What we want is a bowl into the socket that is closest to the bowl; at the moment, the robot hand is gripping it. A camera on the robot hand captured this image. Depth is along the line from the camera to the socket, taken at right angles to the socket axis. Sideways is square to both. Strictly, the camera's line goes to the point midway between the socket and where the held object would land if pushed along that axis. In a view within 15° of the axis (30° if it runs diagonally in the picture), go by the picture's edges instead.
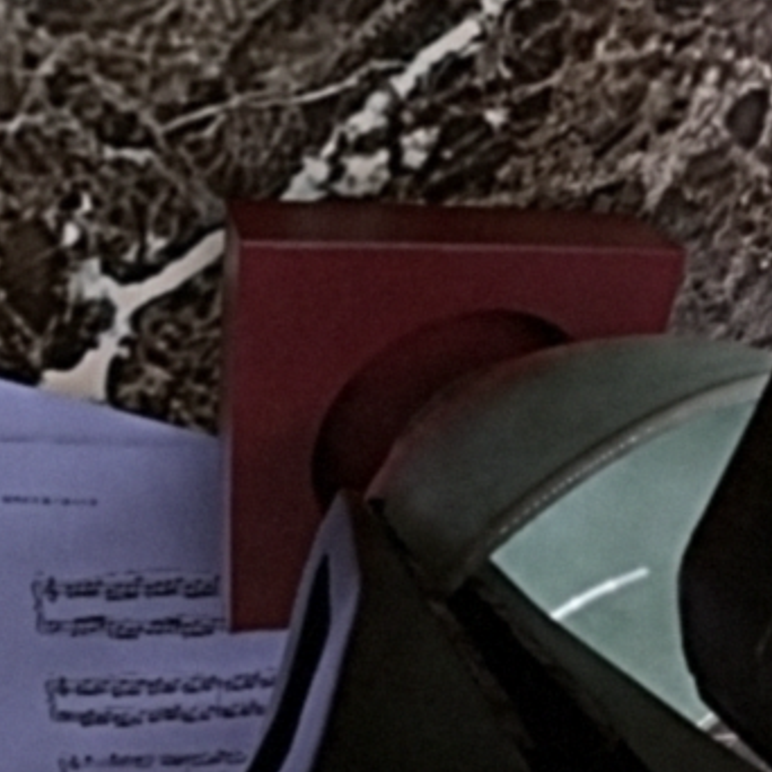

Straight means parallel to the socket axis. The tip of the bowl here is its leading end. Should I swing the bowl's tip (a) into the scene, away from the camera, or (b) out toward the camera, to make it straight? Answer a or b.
a

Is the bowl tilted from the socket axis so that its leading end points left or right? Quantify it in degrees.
3° left

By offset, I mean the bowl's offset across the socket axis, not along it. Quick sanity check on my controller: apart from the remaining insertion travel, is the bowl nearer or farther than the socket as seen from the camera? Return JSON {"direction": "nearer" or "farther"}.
{"direction": "nearer"}

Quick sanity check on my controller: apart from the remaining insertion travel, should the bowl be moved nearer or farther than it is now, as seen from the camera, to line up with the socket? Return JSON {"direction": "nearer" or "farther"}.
{"direction": "farther"}
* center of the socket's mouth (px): (463, 452)
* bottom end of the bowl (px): (492, 467)
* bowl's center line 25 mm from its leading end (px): (547, 536)
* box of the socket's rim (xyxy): [311, 309, 600, 569]
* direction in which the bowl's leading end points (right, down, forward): [-0.40, -0.44, 0.81]
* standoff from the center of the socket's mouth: 10.9 mm
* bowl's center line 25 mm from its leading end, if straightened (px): (538, 536)
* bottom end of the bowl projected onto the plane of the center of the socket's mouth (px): (475, 440)
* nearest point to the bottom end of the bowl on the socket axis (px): (480, 479)
